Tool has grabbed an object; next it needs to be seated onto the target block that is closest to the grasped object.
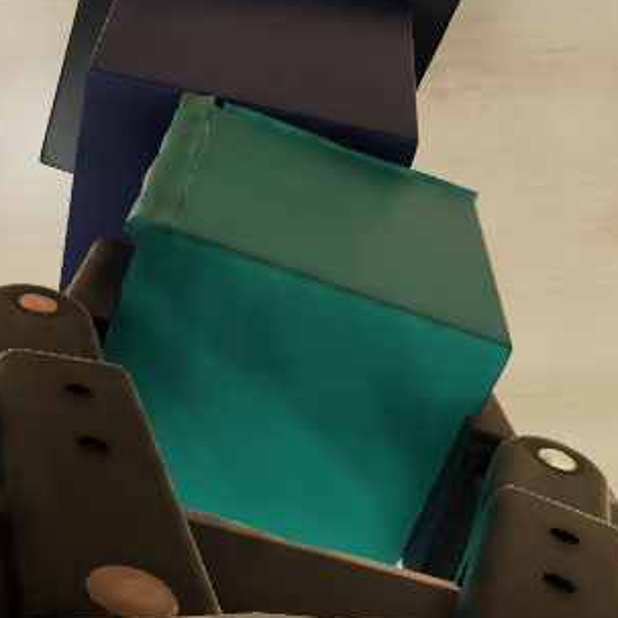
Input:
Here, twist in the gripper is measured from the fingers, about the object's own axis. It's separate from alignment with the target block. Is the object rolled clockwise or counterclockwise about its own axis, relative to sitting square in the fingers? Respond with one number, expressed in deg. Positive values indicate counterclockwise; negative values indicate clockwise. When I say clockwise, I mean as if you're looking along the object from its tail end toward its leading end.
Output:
-3
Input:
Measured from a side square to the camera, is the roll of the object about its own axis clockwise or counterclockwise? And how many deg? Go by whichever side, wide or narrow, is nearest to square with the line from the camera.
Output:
clockwise, 14°
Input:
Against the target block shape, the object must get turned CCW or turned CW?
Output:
CCW
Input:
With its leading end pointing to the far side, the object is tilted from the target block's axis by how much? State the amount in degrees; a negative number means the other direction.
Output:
12
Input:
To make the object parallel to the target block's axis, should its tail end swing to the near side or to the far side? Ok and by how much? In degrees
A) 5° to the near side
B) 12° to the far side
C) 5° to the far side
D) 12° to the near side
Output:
B
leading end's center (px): (281, 268)
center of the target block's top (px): (222, 239)
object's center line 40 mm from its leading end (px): (265, 411)
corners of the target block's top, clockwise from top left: (84, 67), (422, 141), (337, 381), (52, 322)
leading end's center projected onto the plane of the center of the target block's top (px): (283, 247)
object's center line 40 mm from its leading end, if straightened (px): (261, 461)
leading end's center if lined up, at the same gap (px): (219, 259)
